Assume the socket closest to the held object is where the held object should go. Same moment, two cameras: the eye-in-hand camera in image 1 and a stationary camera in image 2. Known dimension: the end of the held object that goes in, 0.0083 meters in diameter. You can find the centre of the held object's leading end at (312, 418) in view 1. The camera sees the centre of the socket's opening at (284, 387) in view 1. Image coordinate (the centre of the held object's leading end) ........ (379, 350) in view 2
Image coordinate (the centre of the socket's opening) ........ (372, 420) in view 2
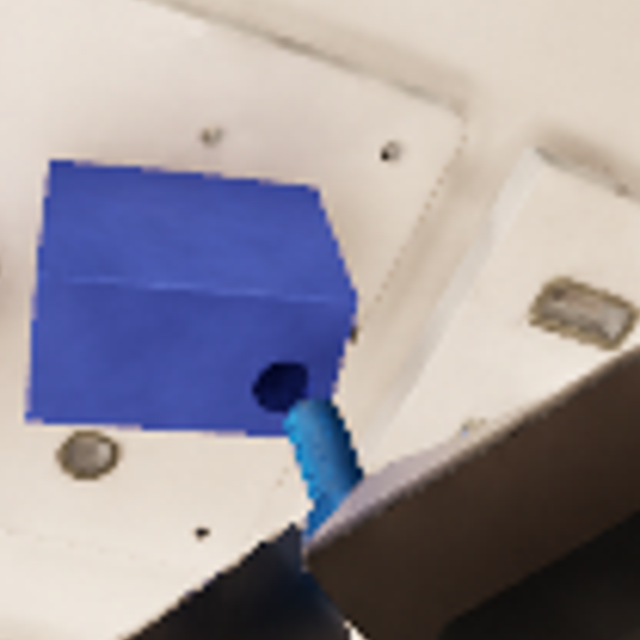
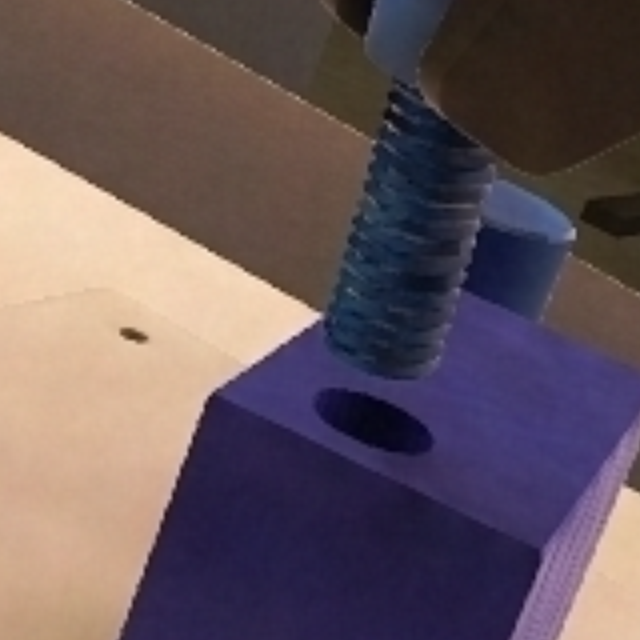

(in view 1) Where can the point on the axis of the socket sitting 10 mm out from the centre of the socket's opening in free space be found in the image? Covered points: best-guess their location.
(294, 430)
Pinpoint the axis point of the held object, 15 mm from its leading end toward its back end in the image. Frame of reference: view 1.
(338, 493)
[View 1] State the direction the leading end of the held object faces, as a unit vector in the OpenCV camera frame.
[-0.26, -0.69, 0.68]
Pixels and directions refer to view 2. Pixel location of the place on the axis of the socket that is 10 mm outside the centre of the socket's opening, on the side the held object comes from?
(422, 292)
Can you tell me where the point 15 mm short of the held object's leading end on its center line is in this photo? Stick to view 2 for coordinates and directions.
(436, 147)
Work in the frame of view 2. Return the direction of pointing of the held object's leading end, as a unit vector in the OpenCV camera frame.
[-0.25, 0.92, 0.31]
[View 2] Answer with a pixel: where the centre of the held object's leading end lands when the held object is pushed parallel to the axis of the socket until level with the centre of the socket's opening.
(348, 430)
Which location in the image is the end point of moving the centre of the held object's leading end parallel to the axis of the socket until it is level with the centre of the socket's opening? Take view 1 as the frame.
(305, 392)
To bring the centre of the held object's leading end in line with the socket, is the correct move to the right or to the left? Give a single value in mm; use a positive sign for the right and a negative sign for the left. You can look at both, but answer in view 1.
-2.9
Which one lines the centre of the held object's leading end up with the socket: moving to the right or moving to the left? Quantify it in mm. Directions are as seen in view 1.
Left, 2.9 mm
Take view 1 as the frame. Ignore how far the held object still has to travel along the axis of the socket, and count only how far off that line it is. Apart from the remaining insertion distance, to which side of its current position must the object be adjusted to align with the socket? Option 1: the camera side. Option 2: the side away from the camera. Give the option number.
1
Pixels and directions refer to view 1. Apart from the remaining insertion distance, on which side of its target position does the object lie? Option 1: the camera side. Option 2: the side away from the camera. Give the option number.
2
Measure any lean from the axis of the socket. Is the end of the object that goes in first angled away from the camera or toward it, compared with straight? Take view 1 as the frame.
toward
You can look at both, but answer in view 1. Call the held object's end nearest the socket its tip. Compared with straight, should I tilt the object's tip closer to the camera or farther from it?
Farther from the camera.
